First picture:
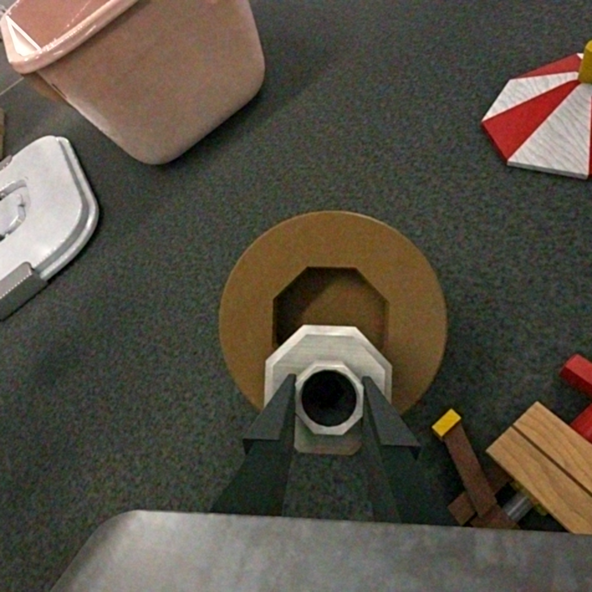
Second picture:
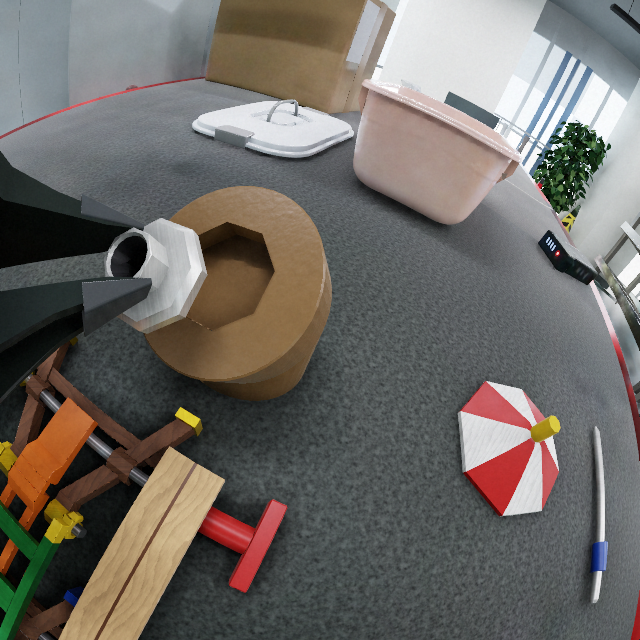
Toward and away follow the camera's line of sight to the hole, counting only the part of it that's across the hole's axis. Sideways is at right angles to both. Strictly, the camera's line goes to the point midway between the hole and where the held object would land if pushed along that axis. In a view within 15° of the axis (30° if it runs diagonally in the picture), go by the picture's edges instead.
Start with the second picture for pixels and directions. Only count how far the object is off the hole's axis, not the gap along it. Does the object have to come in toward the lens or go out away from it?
in
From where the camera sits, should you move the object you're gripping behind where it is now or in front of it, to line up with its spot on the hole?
In front
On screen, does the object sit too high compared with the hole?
No
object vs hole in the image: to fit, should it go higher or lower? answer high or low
high
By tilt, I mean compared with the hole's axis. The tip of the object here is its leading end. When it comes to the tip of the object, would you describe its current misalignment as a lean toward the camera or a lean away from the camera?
Away
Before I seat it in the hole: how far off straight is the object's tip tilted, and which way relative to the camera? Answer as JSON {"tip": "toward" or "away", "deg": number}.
{"tip": "away", "deg": 4.1}
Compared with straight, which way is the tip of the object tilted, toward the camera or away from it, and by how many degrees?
Away from the camera, 4.1°
